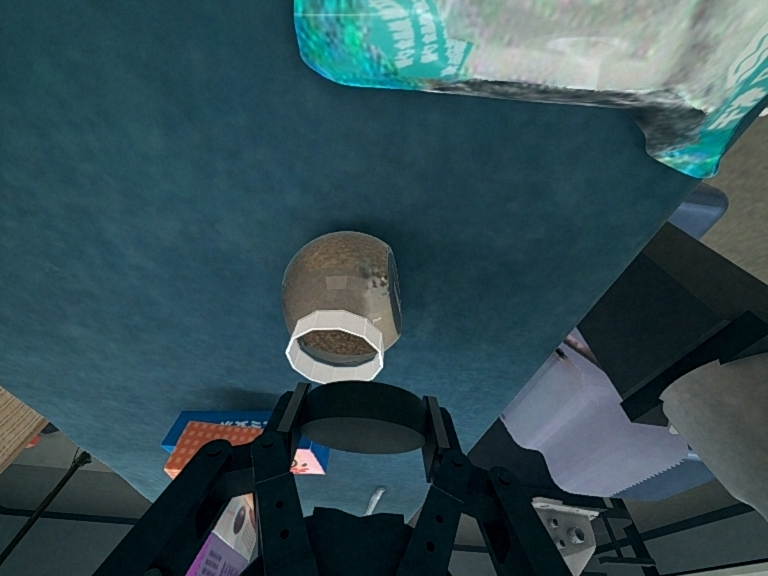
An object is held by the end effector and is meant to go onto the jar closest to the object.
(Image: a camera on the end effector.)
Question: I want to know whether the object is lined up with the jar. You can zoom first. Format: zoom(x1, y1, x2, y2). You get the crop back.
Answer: zoom(250, 290, 500, 540)
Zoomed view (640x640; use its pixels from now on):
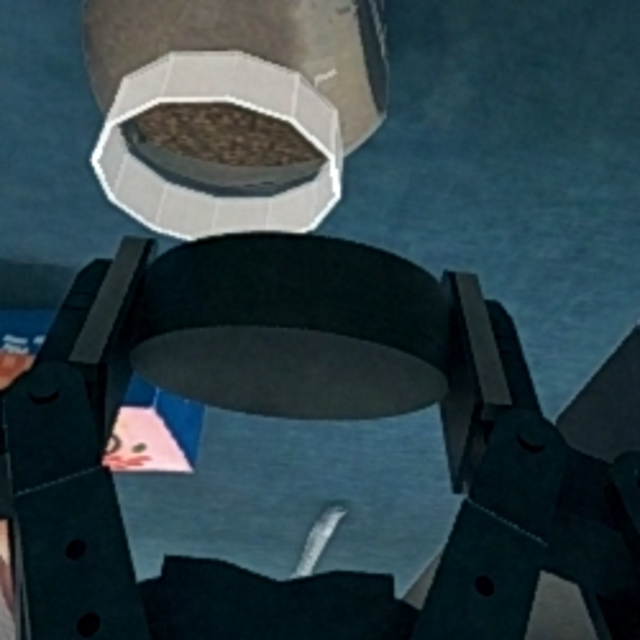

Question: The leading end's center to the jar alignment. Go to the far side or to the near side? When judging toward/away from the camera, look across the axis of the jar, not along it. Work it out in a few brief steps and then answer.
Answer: Leading end at [297, 295], jar at [217, 179]
Gap along the axis ≈ 23.0 mm
Pushed straight on, it lands at [305, 204]
Its miss has a component of 14.1 px to the far side
Scale that way ≈ 2.48 px/mm
Offset = 14.1 / 2.48 = 5.7 mm
Answer: Near side

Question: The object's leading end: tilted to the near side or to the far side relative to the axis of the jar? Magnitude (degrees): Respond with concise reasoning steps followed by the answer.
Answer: If it were straight, the object would be seen about 62° from end-on
It's seen about 70° from end-on
Its tail end leans 70 - 62 = 8° to the far side, so its leading end points to the near side
Answer: Near side, 8°
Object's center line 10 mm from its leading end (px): [292, 344]
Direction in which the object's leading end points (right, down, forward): [0.06, -0.74, 0.67]
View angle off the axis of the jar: 55°
